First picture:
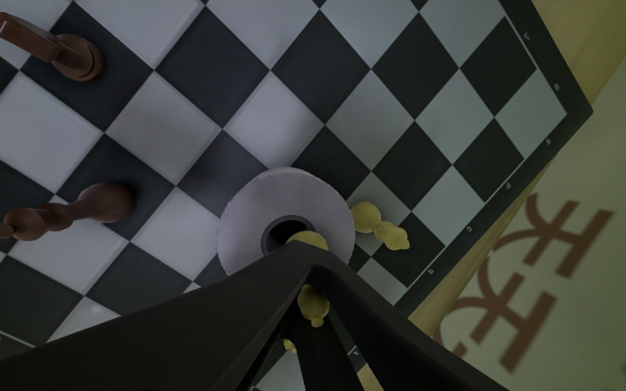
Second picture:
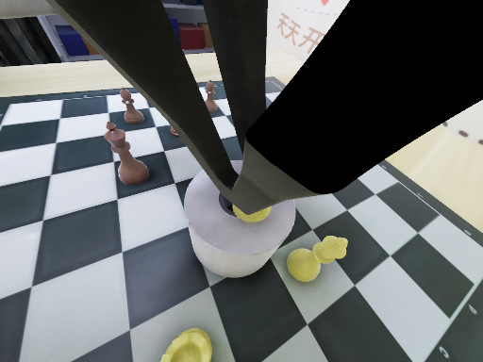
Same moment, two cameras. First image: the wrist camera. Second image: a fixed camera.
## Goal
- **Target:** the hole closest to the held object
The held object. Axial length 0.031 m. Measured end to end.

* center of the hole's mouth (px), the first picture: (289, 241)
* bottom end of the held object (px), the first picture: (305, 250)
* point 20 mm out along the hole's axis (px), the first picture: (292, 269)
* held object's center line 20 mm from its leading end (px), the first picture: (308, 287)
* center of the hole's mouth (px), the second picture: (241, 198)
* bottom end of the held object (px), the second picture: (251, 206)
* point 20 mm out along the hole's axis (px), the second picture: (248, 168)
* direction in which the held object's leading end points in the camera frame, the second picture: [-0.03, 0.59, 0.81]
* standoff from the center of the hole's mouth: 1.5 mm
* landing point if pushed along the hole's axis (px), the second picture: (251, 208)
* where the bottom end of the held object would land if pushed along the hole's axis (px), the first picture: (304, 248)

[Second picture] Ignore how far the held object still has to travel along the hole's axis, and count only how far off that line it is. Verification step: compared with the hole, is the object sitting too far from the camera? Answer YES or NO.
NO

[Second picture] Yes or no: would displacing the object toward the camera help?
No

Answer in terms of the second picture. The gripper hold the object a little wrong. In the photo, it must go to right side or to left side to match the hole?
Left side

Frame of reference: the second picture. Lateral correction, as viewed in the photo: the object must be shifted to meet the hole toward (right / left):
Left

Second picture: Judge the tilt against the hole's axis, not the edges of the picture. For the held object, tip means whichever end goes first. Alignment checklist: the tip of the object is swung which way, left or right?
right

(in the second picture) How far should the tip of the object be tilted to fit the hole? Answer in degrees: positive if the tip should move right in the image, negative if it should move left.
-4.5°

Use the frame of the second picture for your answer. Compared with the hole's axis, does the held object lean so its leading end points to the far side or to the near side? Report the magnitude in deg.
far side, 5.0°

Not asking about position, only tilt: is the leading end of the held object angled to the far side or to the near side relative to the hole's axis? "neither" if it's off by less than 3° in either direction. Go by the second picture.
far side

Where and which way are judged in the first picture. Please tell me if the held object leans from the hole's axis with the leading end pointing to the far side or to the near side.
near side

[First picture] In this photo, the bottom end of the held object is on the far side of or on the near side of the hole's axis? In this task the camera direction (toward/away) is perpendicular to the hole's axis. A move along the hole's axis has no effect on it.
far side

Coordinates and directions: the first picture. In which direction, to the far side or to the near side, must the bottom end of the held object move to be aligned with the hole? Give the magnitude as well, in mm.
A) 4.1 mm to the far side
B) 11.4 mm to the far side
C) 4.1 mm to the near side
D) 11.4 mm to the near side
C
